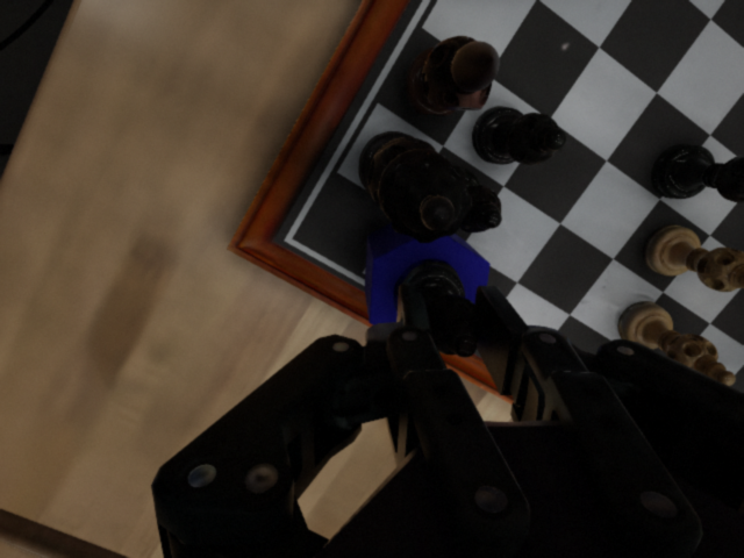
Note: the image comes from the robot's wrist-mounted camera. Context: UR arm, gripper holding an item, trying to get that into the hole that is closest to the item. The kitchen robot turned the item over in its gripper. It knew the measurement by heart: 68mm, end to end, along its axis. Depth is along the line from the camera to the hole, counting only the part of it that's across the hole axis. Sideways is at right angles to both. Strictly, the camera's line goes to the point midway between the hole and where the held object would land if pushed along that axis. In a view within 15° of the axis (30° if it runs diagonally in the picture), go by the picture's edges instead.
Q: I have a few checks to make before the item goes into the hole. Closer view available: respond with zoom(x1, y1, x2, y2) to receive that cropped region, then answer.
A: zoom(320, 190, 560, 430)
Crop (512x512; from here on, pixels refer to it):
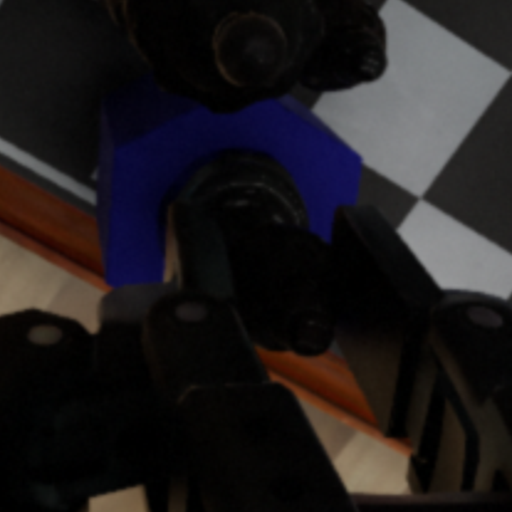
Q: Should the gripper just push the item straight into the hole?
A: No. Tilt the item's back end 7° further from the camera, pivoting on its leading end. Move the item 1.1 mm to the left. Then guide it straight in.
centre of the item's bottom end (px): [240, 225]
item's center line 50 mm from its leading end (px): [286, 296]
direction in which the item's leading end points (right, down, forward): [-0.02, -0.19, 0.98]
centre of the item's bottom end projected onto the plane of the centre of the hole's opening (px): [236, 217]
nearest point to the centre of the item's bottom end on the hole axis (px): [236, 229]
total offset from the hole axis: 1.3 mm
